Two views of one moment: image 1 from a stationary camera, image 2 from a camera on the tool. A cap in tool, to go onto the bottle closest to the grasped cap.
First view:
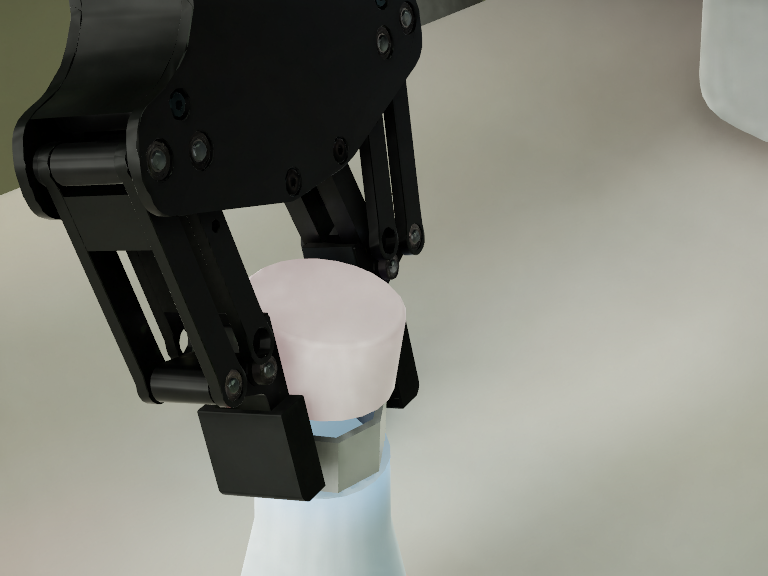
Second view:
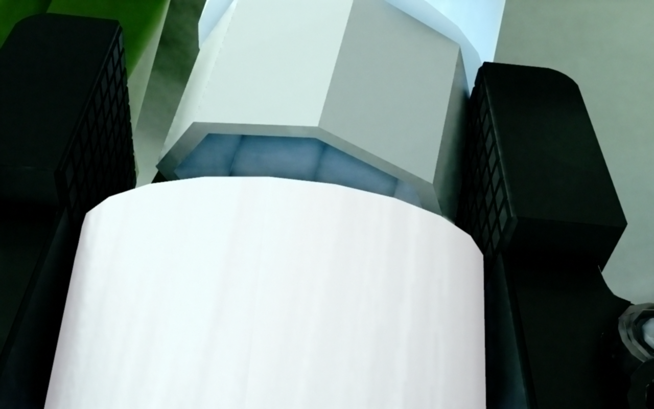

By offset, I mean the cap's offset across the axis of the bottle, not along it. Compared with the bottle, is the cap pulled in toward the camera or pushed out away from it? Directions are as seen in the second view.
Pulled in
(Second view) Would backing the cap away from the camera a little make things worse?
No
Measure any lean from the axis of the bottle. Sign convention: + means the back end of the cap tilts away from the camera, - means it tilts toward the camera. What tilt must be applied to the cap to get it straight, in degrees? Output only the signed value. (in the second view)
-1.9
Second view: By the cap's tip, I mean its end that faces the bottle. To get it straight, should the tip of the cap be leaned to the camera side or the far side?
Lean it 1.9° to the far side.
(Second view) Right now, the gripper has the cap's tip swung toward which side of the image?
Left
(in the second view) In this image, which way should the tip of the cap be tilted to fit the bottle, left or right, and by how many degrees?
Right, 9.9 degrees
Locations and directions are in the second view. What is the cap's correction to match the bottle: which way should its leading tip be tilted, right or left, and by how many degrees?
Right, 9.9 degrees
